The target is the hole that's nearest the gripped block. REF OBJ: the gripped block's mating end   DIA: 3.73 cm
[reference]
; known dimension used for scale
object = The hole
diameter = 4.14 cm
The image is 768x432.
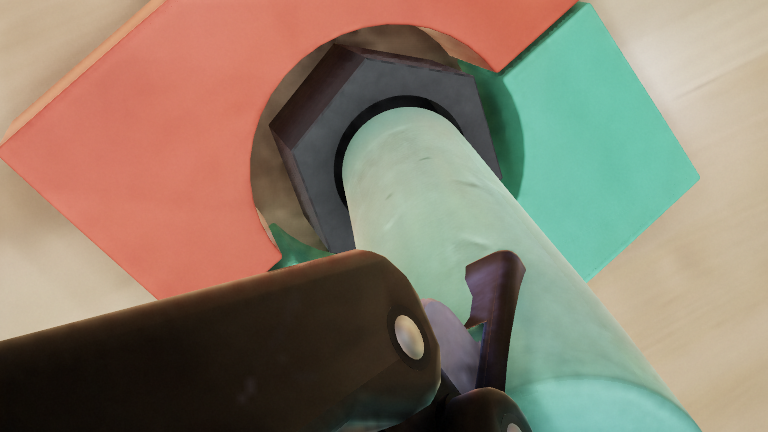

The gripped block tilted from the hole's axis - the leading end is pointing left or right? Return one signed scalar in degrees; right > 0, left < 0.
12
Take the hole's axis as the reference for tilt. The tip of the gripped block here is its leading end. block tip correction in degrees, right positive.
-12
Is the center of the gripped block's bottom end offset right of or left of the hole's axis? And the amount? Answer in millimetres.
left, 1 mm
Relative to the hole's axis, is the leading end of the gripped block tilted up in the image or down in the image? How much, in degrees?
0°
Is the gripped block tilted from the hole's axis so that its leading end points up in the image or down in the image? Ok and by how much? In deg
0°
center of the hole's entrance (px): (402, 165)
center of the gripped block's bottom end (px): (406, 170)
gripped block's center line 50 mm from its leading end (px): (432, 227)
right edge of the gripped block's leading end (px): (470, 168)
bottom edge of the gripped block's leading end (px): (405, 231)
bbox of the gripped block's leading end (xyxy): [342, 106, 470, 231]
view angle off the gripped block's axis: 17°
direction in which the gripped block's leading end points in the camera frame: [-0.10, -0.31, 0.94]
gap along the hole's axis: 6 mm
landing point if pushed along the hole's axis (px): (400, 165)
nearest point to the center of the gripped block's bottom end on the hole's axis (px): (408, 170)
